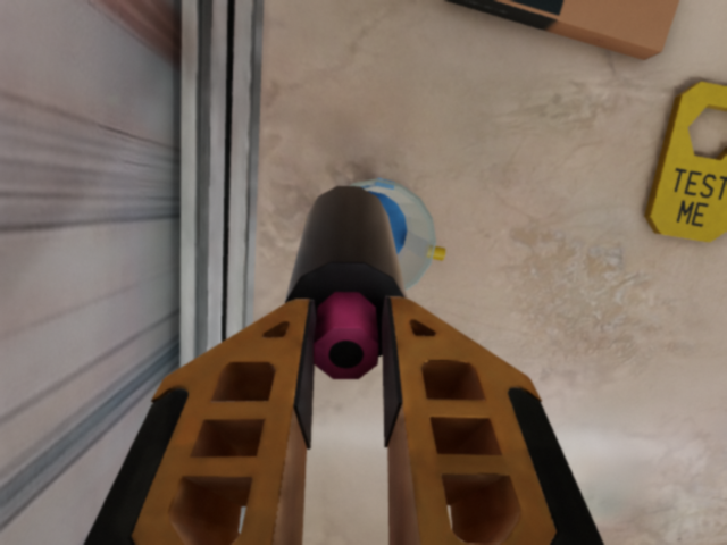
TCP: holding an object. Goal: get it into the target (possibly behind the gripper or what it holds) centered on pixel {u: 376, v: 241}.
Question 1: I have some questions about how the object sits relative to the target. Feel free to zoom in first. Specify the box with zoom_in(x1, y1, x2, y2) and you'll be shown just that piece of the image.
zoom_in(120, 90, 480, 450)
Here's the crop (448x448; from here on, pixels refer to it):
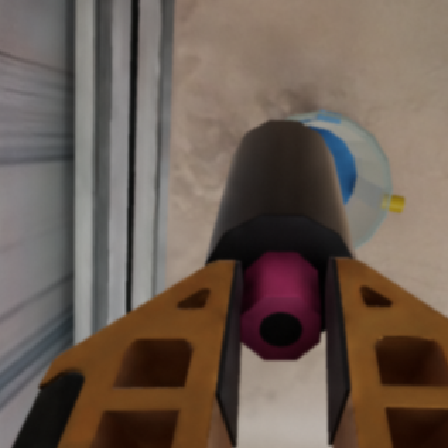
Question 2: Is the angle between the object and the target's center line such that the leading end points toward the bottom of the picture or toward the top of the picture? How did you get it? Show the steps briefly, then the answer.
Leading end at (283, 168)
50 mm back along its center line: (282, 242)
If it were straight, that would be at (283, 179)
The difference has a component of 64.3 px toward the bottom of the picture
At about 4.2 px/mm, that's 64.3 / 4.2 = 15.3 mm
Its tail end leans asin(15.3 / 50) = 18° that way, so its leading end points toward the top of the picture
=> up
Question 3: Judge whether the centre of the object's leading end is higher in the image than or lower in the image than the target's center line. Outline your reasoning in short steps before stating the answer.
Leading end at (283, 168), target at (318, 188)
Gap along the axis ≈ 9.6 mm
Pushed straight in, it lands at (283, 167)
Its miss has a component of 21.9 px toward the top of the picture
Scale that way ≈ 2.94 px/mm
Offset = 21.9 / 2.94 = 7.4 mm
=> higher
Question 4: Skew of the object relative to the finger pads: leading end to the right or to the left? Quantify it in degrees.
0°
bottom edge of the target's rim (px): (318, 254)
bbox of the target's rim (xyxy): [251, 121, 383, 254]
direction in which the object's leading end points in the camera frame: [-0.03, -0.45, 0.89]
